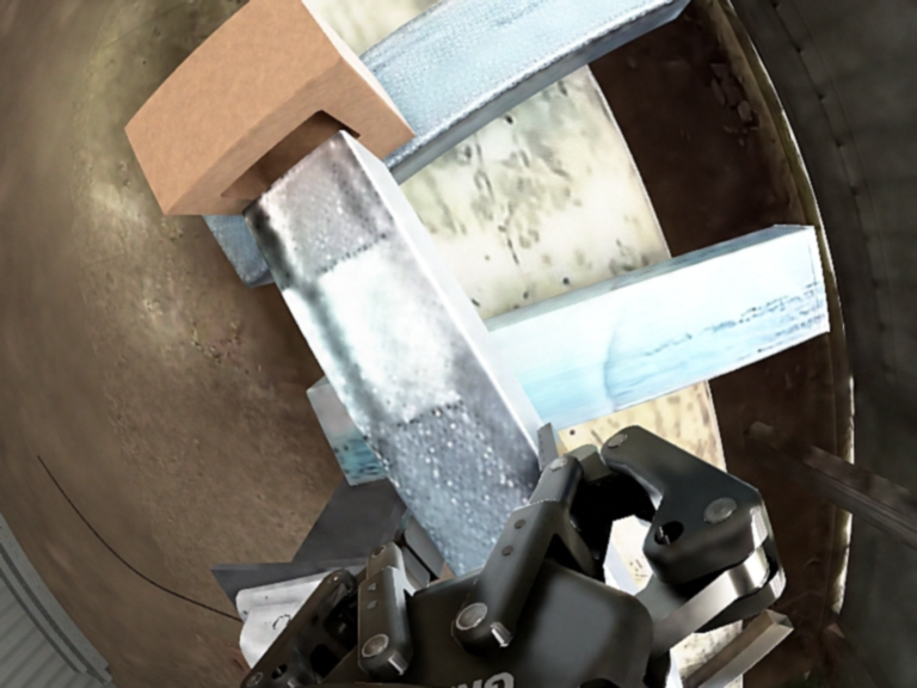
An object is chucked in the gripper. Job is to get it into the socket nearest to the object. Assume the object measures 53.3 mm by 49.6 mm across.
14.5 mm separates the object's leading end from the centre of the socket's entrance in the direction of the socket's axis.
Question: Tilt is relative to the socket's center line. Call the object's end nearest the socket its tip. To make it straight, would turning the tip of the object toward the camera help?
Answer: Yes
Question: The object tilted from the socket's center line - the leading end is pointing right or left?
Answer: right
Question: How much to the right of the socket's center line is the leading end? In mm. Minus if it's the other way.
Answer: 3.0
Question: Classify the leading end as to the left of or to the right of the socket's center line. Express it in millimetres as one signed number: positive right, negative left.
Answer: 3.0
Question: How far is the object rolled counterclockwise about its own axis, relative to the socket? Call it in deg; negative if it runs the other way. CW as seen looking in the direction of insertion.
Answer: -1
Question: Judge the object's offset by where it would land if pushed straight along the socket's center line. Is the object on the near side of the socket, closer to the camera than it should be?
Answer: No
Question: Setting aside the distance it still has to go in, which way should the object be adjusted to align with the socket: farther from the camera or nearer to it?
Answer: Nearer
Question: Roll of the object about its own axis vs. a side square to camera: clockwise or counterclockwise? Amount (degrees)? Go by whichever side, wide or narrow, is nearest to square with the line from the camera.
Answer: 17° counterclockwise
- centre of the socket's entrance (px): (294, 161)
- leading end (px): (317, 186)
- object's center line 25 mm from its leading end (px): (343, 231)
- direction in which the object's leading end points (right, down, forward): [-0.52, -0.86, 0.02]
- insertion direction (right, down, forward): [-0.54, -0.83, -0.15]
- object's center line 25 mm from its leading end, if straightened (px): (347, 232)
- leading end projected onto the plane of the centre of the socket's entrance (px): (301, 160)
